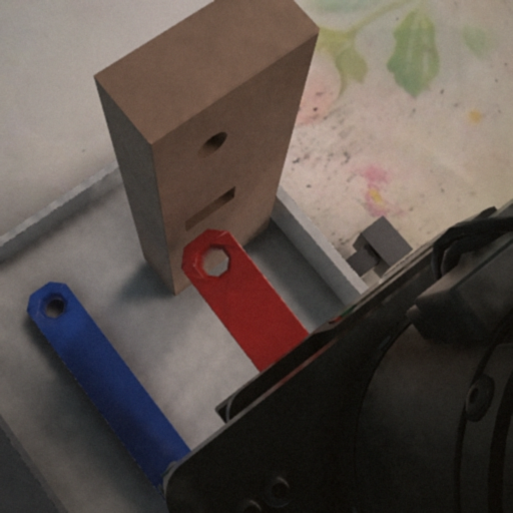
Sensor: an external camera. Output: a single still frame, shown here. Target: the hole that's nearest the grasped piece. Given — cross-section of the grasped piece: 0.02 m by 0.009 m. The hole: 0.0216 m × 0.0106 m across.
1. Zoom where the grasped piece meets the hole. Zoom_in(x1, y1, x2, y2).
zoom_in(50, 130, 310, 390)
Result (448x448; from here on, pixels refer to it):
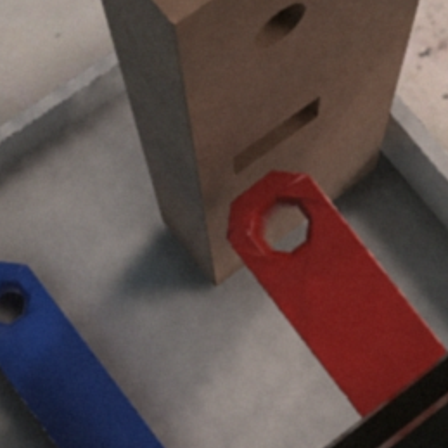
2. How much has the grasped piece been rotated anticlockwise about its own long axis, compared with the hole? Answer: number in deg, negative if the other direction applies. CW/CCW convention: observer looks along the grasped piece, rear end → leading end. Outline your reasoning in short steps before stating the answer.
Across its leading end, its midline runs from (229, 210) to (281, 168)
Matched to the hole, that would run from (228, 208) to (282, 170)
So it's rolled about 15° anticlockwise
Answer: 15
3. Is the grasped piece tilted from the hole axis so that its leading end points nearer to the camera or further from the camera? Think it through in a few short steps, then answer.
If it were straight, the grasped piece would be seen about 75° from end-on
It's seen about 77° from end-on
Its rear end leans 77 - 75 = 2° further from the camera, so its leading end points nearer to the camera
Answer: Nearer
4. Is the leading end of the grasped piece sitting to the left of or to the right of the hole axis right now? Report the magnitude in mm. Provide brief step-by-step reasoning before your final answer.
Leading end at (255, 189), hole at (276, 136)
Gap along the axis ≈ 7.1 mm
Pushed straight in, it lands at (233, 162)
Its miss has a component of 50.1 px to the left
Scale that way ≈ 5.05 px/mm
Offset = 50.1 / 5.05 = 9.9 mm
Answer: Left, 9.9 mm
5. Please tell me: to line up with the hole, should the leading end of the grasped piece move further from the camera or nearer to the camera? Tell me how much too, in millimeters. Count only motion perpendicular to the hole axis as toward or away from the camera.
Further, 5.0 mm
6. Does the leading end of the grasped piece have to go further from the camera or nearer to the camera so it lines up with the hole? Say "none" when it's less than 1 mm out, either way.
Further
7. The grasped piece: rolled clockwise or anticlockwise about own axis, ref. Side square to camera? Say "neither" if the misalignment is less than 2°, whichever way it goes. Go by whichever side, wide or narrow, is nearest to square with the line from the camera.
Anticlockwise
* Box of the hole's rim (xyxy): [232, 95, 320, 176]
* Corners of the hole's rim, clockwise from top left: (232, 157), (320, 95), (317, 116), (234, 176)
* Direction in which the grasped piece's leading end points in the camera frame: [-0.61, -0.78, 0.16]
